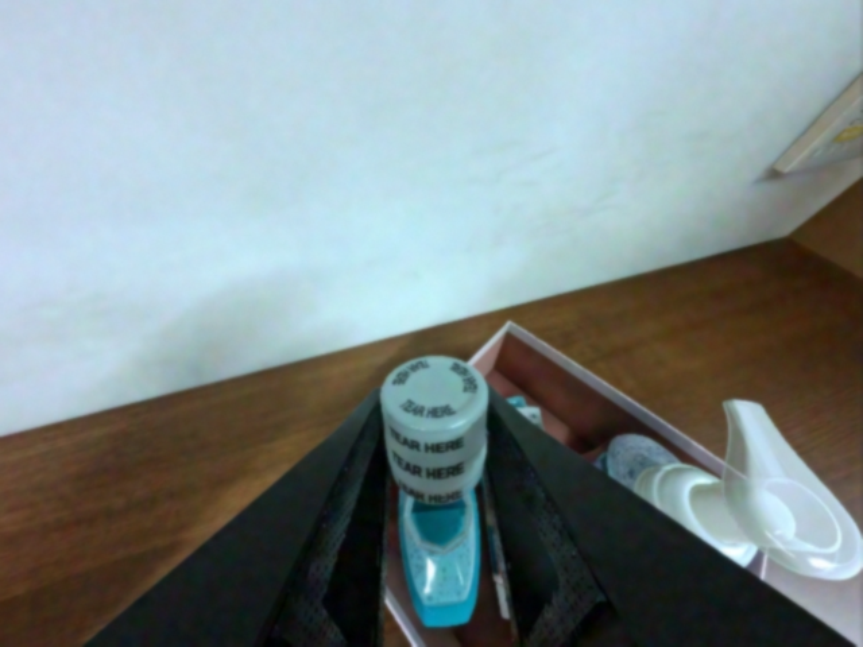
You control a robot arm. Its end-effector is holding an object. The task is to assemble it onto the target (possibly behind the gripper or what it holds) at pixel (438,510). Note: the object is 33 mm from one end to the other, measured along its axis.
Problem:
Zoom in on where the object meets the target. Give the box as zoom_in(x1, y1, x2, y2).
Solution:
zoom_in(310, 360, 570, 620)
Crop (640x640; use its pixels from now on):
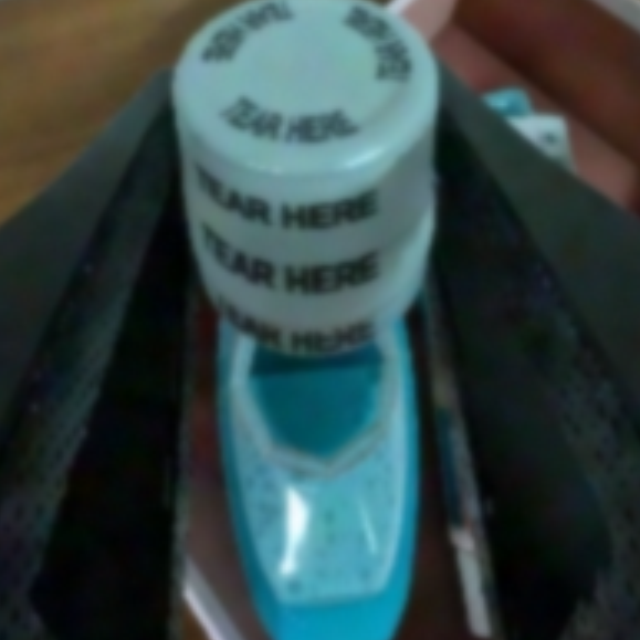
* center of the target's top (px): (316, 369)
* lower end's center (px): (312, 240)
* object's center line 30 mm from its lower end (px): (305, 77)
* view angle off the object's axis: 35°
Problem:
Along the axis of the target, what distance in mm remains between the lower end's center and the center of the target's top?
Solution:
Unclear from nearly end-on: probably 18 to 31 mm. A look from the side would help.
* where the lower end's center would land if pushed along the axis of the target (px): (312, 263)
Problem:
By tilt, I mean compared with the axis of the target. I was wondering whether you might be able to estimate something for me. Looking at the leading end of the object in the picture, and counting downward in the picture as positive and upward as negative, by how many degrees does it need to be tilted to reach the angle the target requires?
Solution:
-26°
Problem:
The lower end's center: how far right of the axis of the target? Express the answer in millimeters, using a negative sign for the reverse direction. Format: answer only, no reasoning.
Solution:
-0.4
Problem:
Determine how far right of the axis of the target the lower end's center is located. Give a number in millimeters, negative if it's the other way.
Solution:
-0.4
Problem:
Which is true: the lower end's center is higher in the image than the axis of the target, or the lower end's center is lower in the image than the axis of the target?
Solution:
higher
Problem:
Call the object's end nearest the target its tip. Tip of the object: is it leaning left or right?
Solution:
Right.
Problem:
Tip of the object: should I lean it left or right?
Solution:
Left.
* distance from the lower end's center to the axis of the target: 14.7 mm
